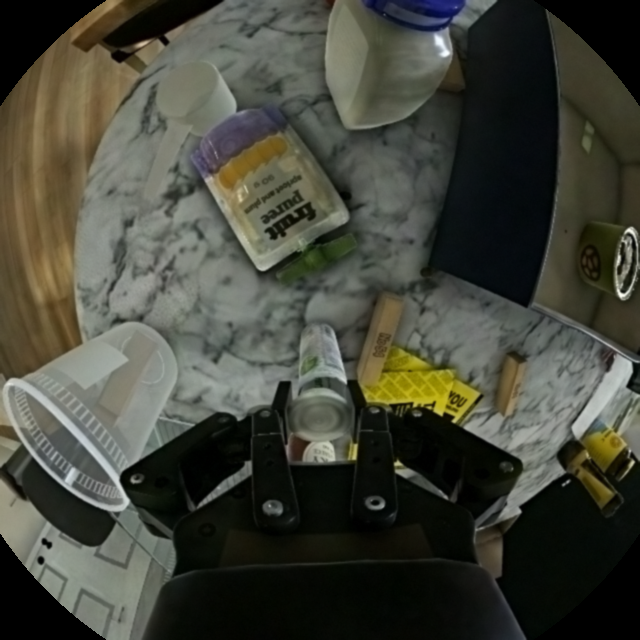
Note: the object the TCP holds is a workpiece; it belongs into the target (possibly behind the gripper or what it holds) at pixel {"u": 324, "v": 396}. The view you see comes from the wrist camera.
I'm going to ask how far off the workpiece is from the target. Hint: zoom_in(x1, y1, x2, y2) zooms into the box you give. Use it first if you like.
zoom_in(290, 330, 390, 430)
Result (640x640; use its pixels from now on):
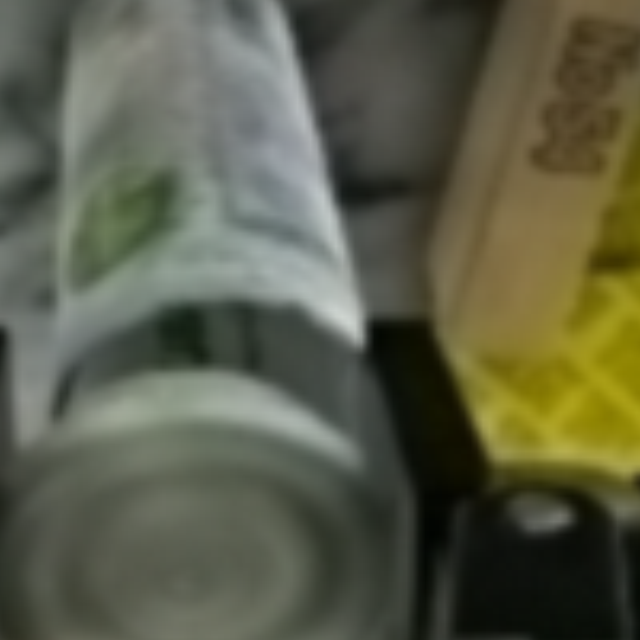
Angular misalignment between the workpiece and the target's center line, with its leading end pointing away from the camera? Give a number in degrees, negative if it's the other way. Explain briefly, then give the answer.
Leading end at (185,495)
10 mm back along its center line: (188,574)
If it were straight, that would be at (191,572)
The difference has a component of 1.8 px away from the camera
At about 8.96 px/mm, that's 1.8 / 8.96 = 0.2 mm
Its tail end leans asin(0.2 / 10) = 1° that way, so its leading end points toward the camera
Answer: -1
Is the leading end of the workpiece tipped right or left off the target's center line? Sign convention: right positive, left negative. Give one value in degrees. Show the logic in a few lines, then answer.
Leading end at (185,495)
10 mm back along its center line: (188,574)
If it were straight, that would be at (191,572)
The difference has a component of 2.5 px left
At about 12.43 px/mm, that's 2.5 / 12.43 = 0.2 mm
Its tail end leans asin(0.2 / 10) = 1° that way, so its leading end points right
Answer: 1
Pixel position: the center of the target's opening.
(219,428)
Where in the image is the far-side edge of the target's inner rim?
(228,543)
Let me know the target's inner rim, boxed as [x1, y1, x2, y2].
[63, 299, 373, 543]
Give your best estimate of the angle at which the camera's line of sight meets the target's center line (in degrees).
38°
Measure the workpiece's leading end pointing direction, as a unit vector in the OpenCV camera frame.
[-0.03, -0.38, 0.93]
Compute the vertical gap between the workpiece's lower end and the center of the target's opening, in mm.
8.5 mm
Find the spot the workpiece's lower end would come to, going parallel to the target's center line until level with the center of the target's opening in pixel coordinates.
(181,435)
